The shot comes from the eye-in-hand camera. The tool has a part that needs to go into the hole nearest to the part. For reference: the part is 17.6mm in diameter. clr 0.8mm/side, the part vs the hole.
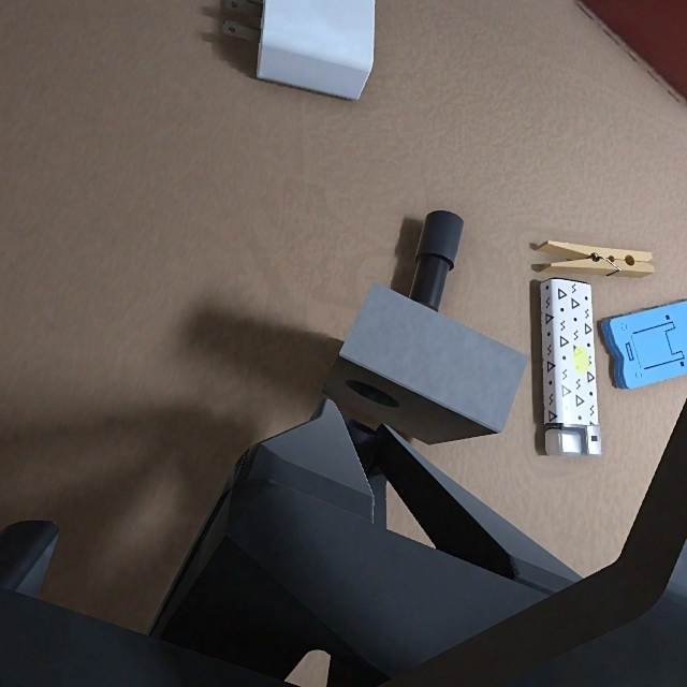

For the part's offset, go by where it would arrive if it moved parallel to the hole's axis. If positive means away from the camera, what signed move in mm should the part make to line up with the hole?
+9.9 mm
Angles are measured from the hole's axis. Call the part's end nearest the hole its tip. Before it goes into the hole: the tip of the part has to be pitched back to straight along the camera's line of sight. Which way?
Away from the lens
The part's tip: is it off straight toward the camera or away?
Toward, by 16°.
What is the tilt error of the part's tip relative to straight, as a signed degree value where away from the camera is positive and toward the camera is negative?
-16°
